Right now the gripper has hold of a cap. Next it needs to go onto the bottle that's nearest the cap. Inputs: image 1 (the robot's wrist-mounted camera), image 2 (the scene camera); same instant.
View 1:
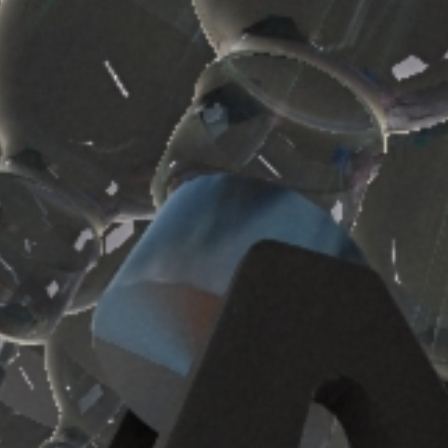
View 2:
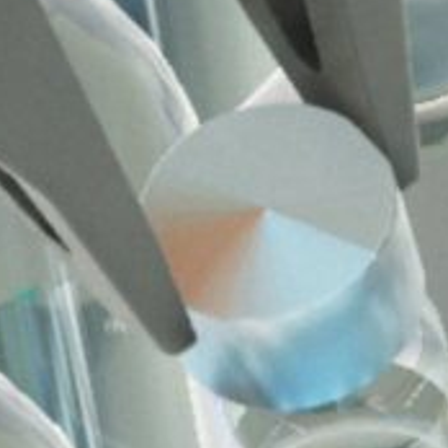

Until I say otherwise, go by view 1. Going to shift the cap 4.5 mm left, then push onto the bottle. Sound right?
Not yet. Tilt the cap's back end 4 degrees right and 10 degrees away from the camera, pivoting on its leading end. Then make that move, and push it straight on.
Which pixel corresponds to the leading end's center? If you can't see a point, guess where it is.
[263, 268]
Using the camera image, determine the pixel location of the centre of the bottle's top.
[241, 225]
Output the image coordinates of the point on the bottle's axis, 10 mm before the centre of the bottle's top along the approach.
[209, 295]
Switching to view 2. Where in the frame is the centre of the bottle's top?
[329, 344]
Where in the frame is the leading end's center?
[295, 299]
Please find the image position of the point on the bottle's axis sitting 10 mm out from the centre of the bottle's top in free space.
[318, 278]
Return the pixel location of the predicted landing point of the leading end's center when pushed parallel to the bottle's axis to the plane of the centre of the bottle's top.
[299, 325]
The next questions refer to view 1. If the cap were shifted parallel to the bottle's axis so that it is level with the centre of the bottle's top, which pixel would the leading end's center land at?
[275, 240]
